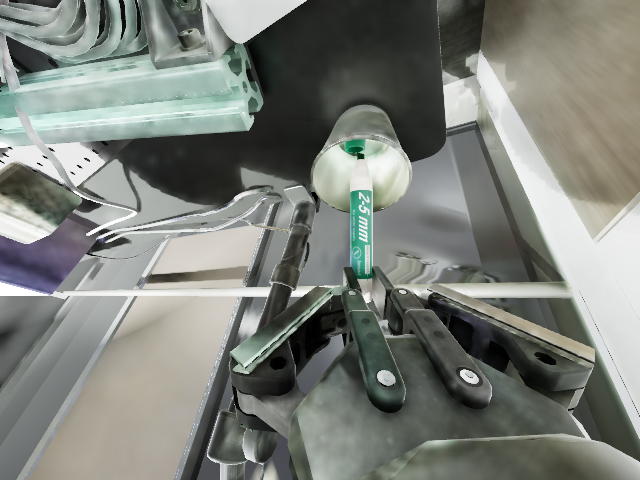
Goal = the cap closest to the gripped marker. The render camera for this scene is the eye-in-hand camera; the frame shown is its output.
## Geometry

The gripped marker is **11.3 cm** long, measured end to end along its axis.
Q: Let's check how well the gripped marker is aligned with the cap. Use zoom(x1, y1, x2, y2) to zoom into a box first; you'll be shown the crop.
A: zoom(310, 120, 410, 220)
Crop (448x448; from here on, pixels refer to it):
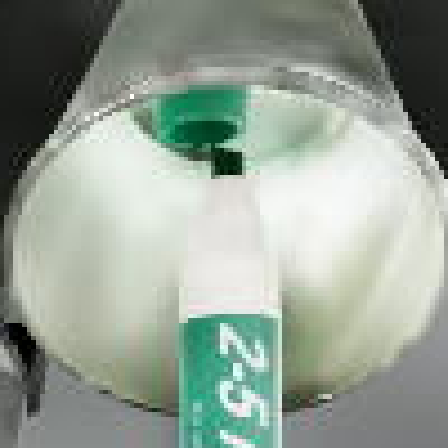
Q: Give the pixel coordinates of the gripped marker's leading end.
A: (224, 145)
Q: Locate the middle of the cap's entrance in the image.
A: (202, 132)
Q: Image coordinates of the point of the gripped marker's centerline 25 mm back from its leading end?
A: (224, 291)
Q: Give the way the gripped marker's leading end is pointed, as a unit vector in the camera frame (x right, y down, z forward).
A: [0.00, -1.00, 0.02]
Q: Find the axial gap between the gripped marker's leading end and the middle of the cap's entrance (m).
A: 0.004 m
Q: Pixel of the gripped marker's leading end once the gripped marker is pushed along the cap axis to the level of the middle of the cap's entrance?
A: (224, 122)
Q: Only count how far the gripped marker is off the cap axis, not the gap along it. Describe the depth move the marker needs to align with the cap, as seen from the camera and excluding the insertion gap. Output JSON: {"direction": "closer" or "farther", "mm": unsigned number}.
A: {"direction": "farther", "mm": 4}
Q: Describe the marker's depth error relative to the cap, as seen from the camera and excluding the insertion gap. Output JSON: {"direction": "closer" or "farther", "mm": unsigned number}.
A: {"direction": "closer", "mm": 4}
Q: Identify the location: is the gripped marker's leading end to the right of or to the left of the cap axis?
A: right
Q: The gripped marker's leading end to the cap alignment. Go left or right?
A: left
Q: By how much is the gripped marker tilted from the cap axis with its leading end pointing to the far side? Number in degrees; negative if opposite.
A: 2
